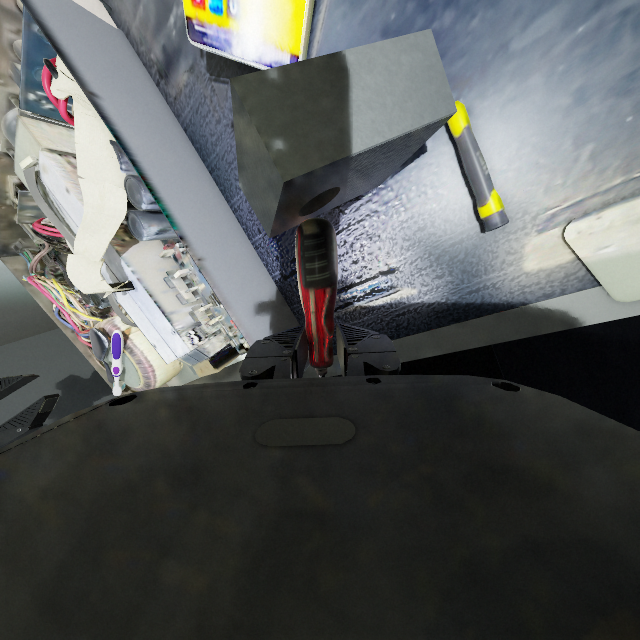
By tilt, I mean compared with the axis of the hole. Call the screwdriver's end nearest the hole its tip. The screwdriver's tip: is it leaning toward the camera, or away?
away

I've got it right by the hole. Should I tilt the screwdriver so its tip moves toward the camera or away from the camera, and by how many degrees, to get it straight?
Tip toward the camera, 4°

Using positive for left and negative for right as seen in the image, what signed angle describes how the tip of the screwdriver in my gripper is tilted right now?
-26°

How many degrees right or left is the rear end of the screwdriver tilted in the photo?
26° left.

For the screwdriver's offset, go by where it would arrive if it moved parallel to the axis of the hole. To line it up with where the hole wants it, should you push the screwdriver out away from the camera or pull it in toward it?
Pull in

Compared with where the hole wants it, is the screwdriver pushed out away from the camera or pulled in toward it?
Pushed out

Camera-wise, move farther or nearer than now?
Nearer

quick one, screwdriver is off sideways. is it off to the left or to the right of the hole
to the left
